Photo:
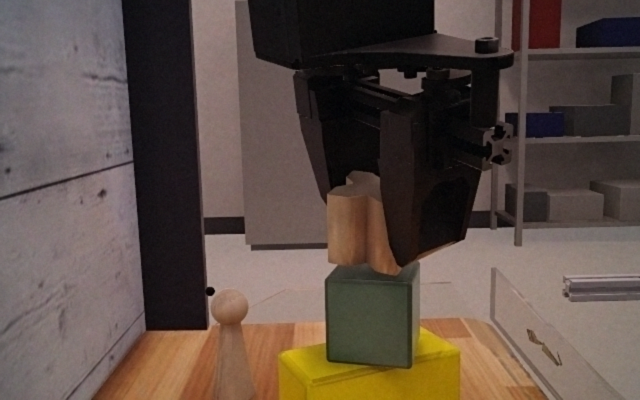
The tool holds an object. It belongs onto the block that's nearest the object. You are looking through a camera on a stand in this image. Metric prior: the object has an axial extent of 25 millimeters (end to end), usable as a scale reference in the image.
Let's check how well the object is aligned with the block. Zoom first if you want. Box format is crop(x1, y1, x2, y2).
crop(290, 160, 470, 340)
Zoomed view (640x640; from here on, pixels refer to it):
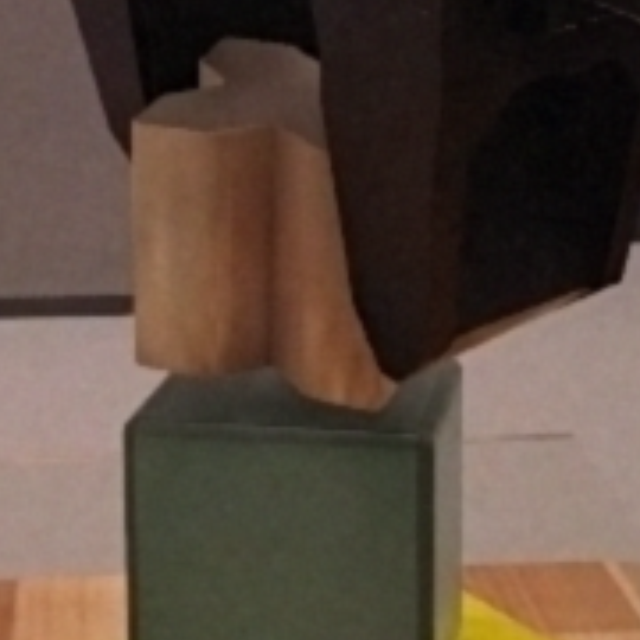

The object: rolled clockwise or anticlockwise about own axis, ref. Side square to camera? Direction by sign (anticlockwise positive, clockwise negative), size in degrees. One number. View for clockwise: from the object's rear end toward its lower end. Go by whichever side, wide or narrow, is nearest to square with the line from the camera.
-17.7
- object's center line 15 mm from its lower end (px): (300, 191)

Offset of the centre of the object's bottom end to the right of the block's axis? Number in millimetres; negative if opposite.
0
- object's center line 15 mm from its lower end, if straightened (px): (295, 180)
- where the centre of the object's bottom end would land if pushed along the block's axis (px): (297, 384)
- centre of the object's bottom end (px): (296, 332)
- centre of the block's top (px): (300, 384)
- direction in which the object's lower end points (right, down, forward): [0.02, 0.92, 0.39]
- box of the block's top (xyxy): [118, 340, 463, 436]

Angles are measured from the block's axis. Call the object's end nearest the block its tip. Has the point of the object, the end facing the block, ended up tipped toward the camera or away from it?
Away from it

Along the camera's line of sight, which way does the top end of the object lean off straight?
Toward the camera

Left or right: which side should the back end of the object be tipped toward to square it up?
Left

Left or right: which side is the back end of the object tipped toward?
Right

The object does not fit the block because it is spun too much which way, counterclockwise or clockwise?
clockwise

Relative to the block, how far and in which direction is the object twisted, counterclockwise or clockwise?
It's twisted 8.8° clockwise.
